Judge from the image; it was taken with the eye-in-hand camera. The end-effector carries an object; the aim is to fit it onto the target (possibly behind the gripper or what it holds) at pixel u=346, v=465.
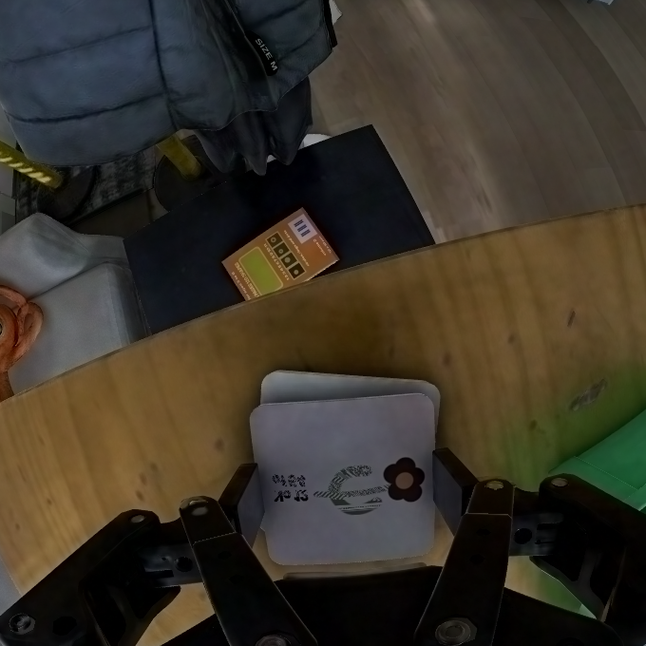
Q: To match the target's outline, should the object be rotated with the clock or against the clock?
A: with

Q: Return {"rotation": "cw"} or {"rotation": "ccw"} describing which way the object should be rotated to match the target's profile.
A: {"rotation": "cw"}

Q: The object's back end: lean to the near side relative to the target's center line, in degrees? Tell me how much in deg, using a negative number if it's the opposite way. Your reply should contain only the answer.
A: 0

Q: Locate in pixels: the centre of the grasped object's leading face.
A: [346, 485]

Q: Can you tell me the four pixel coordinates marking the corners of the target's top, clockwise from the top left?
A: [263, 368], [444, 384], [419, 544], [256, 531]

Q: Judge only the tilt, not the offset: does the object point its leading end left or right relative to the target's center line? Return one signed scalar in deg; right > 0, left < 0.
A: -1

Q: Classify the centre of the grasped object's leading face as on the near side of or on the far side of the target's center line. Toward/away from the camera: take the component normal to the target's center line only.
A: Far side

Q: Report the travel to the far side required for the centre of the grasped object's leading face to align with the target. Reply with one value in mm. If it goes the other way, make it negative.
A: -7.6

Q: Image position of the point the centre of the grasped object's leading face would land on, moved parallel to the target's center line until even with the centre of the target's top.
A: [346, 483]

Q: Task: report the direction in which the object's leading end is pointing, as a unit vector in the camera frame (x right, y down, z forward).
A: [0.01, -0.05, 1.00]
